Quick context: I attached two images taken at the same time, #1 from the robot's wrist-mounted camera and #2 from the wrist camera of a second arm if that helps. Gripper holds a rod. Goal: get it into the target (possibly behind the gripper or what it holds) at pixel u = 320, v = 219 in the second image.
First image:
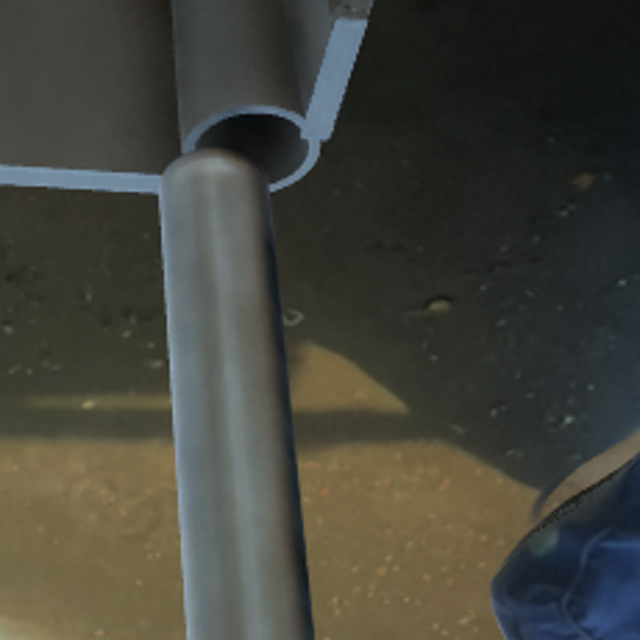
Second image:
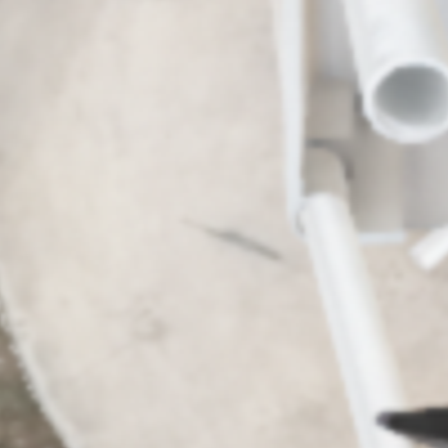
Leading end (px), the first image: (213, 184)
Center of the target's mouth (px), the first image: (251, 151)
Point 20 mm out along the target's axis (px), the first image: (262, 273)
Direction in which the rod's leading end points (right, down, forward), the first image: [-0.04, -0.81, 0.59]
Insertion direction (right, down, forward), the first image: [-0.04, -0.85, 0.53]
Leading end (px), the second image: (325, 214)
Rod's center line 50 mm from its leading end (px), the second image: (350, 301)
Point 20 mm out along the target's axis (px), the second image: (324, 252)
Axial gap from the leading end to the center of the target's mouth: 6.9 mm
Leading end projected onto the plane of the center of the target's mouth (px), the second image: (323, 203)
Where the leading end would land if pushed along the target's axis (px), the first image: (210, 143)
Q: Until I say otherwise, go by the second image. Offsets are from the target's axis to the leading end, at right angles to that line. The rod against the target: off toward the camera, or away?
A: toward the camera
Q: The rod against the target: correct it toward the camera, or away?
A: away
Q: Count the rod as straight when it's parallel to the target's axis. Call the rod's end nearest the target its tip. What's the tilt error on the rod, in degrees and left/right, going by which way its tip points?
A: 4° left
